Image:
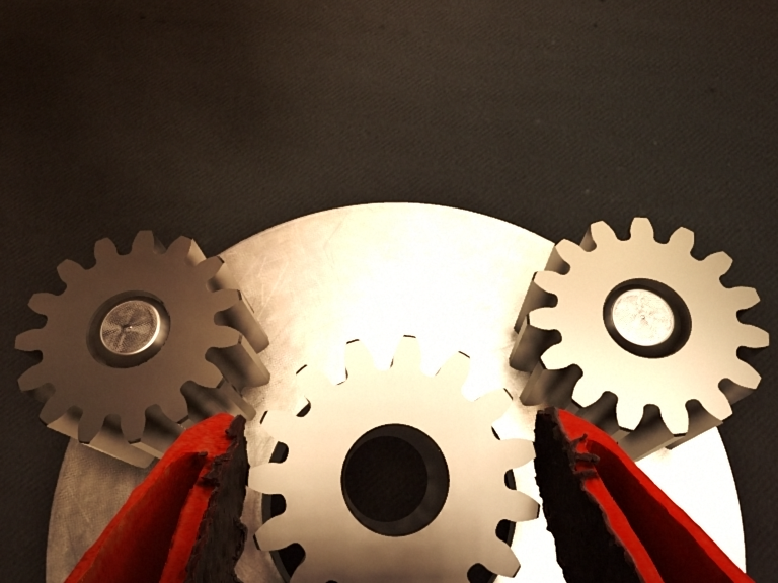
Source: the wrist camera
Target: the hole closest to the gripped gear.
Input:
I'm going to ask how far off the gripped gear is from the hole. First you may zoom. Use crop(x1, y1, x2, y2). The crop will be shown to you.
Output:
crop(190, 113, 660, 583)
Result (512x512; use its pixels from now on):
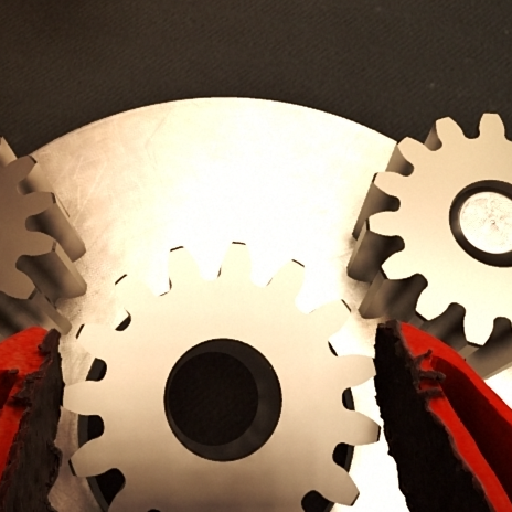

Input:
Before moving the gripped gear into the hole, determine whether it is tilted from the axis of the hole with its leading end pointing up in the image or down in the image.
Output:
Up

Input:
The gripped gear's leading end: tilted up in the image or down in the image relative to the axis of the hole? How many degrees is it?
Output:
8° up

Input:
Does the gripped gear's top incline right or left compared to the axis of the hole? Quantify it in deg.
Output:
5° right

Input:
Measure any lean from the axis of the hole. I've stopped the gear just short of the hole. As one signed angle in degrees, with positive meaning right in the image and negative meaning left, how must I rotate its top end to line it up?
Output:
-5°

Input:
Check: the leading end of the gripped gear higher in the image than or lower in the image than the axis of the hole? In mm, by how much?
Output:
1.1 mm higher

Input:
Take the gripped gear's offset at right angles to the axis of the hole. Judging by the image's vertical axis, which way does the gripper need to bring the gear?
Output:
Down

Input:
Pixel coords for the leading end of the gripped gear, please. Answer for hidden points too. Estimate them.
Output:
[213, 397]

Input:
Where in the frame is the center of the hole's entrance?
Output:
[215, 415]

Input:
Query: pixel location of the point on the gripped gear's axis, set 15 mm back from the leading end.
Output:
[218, 398]

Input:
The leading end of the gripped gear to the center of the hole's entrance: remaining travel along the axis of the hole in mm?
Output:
Unclear when looking along the axis: probably 12 to 26 mm. A side view would settle it.

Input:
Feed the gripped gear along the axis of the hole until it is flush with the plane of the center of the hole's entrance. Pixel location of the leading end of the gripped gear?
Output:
[216, 409]

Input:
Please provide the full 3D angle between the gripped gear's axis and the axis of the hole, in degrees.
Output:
10
